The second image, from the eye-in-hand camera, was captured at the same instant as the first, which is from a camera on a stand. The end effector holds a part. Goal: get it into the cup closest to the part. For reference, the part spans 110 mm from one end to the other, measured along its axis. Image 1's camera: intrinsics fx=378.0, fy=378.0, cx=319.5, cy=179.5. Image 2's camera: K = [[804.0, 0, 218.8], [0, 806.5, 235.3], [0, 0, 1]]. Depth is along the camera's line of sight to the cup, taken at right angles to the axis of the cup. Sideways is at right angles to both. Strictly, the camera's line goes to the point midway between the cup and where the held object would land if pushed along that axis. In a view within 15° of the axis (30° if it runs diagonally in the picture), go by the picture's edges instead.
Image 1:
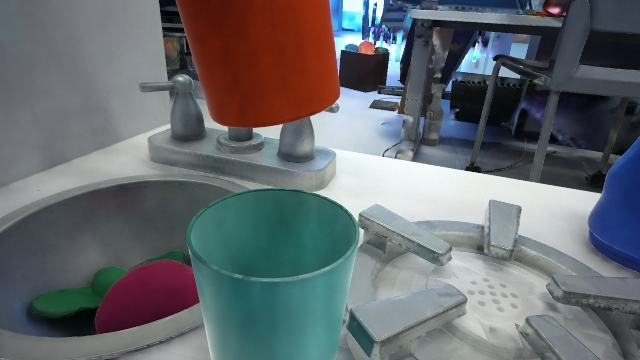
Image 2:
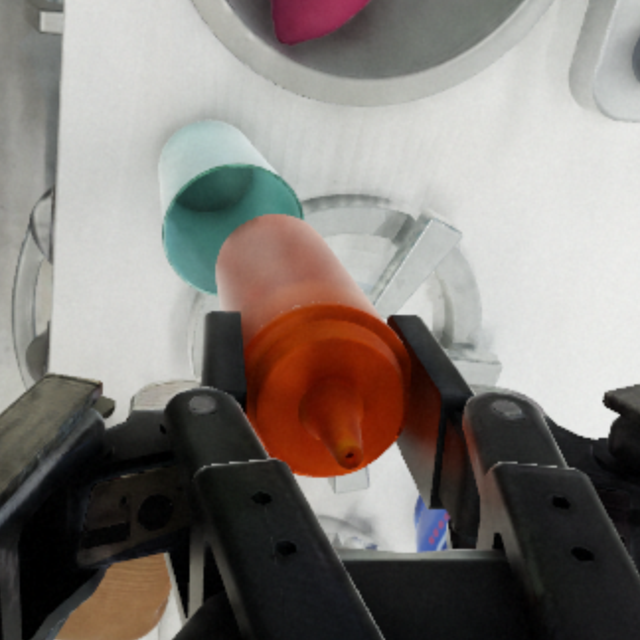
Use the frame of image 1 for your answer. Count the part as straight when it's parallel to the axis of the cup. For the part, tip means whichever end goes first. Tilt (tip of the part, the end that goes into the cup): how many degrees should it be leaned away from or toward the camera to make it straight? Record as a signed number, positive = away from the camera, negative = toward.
-2°
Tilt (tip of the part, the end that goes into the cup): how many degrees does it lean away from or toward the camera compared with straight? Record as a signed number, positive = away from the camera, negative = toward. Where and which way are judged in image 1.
2°
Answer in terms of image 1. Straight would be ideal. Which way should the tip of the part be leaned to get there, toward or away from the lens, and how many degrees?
Toward the lens, 2°
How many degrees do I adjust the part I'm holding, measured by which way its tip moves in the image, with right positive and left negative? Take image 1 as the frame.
-11°
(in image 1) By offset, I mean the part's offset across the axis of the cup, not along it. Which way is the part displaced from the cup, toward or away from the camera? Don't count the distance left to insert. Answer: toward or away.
away
